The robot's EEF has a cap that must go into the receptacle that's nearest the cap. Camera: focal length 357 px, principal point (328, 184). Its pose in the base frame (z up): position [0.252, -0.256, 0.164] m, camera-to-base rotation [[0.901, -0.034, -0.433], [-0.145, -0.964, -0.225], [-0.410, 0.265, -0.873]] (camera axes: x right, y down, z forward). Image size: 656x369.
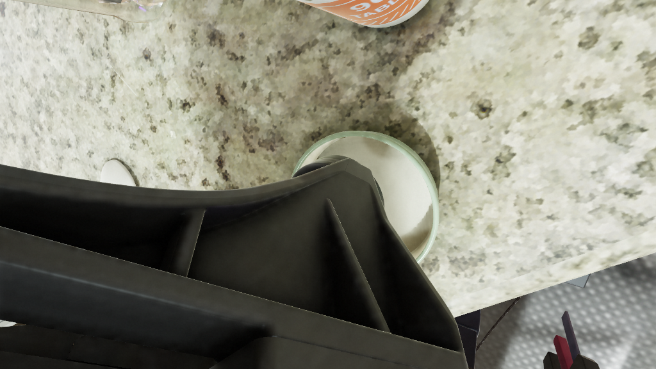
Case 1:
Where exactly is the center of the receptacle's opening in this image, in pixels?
(356, 210)

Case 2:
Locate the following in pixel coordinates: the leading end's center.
(341, 199)

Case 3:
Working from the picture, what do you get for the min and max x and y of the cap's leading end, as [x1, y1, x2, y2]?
[303, 154, 385, 241]

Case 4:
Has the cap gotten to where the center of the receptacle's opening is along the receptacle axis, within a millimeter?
No

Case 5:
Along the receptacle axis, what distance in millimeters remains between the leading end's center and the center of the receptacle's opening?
12.5 mm

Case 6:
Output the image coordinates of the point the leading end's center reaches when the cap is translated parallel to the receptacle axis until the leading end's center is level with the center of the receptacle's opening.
(351, 191)

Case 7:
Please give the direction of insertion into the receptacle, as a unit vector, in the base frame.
[0.00, 0.00, -1.00]

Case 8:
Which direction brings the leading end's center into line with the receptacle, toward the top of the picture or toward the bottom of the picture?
Down

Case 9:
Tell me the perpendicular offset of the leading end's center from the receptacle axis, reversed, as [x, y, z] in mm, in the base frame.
[1.2, -9.4, 0.0]

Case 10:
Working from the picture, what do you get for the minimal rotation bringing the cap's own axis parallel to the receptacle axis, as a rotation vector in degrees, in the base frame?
[-5, 8, 0]

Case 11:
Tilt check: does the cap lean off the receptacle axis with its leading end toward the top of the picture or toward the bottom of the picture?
Up

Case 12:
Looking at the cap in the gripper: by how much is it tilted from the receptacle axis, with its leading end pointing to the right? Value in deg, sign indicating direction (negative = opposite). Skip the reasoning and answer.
7

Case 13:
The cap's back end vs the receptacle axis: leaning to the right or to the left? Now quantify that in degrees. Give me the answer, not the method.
7 degrees left

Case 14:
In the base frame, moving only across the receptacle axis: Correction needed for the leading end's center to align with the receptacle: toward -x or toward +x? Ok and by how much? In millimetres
1.2 mm +x

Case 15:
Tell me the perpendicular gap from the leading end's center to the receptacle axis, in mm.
9.5
